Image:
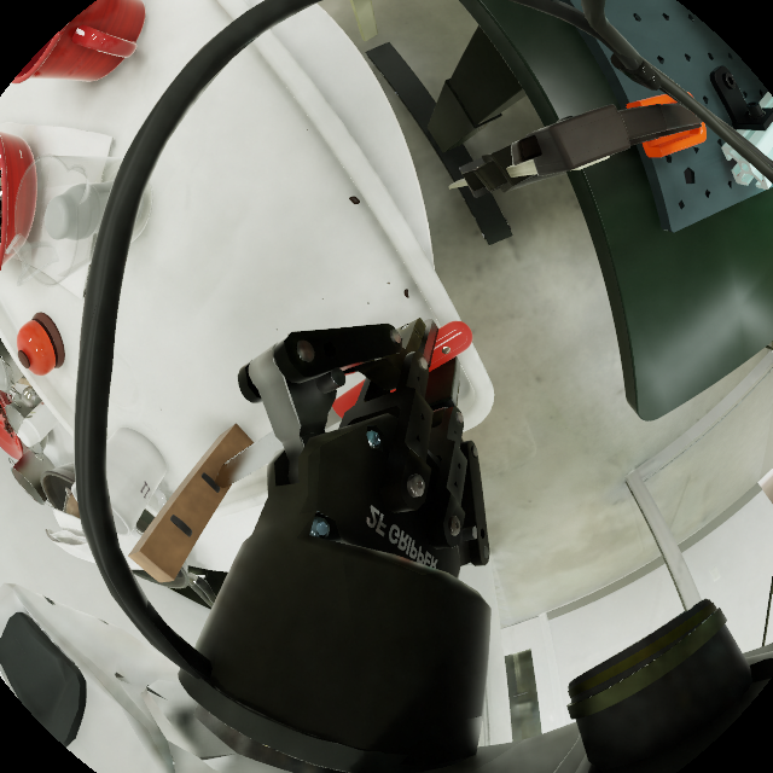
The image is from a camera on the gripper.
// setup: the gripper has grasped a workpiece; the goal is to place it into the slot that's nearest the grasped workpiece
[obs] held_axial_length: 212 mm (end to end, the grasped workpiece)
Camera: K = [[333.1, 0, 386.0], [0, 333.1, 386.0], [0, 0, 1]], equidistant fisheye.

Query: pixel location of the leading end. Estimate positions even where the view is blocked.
(215, 484)
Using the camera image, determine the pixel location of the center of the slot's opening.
(211, 482)
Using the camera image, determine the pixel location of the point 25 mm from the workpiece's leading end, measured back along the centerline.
(233, 472)
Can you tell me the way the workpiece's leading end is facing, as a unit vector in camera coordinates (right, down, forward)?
[-0.82, 0.51, 0.27]
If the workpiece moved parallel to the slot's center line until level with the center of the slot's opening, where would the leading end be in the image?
(214, 485)
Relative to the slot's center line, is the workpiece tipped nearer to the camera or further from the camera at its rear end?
further
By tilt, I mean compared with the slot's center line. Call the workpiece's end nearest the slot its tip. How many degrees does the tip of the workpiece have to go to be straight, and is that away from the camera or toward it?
4°, away from the camera
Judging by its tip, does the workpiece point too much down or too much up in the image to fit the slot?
down
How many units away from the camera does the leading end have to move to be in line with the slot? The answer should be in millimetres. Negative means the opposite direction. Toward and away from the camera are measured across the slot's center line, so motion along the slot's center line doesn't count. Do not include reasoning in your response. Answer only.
-2
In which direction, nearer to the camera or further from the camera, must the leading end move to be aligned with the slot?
nearer
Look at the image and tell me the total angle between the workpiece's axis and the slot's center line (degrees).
5°
